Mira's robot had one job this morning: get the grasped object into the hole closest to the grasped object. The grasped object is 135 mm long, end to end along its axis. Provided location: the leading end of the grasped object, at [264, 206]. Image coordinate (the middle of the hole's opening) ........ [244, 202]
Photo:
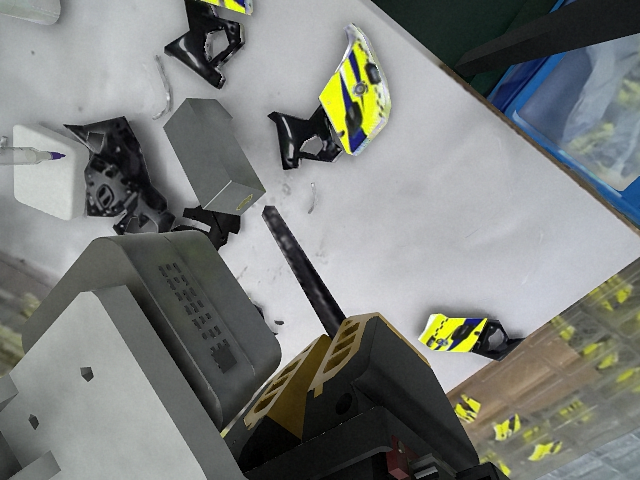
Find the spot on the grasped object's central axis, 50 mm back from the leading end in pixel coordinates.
[306, 275]
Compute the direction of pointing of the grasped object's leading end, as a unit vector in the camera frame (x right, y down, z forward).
[-0.52, -0.81, 0.28]
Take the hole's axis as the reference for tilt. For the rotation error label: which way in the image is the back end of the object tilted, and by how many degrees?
Right, 2°
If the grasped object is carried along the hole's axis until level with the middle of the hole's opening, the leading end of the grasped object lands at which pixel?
[258, 196]
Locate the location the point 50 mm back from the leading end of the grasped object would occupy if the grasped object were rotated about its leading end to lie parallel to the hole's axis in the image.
[304, 276]
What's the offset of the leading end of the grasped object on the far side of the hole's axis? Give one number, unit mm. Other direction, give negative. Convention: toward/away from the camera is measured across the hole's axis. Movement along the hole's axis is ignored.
1.3
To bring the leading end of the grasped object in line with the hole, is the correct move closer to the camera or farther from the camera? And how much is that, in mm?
Closer, 1.3 mm
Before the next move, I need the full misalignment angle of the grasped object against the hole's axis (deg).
2 deg
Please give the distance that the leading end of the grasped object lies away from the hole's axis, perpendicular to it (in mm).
9.6 mm
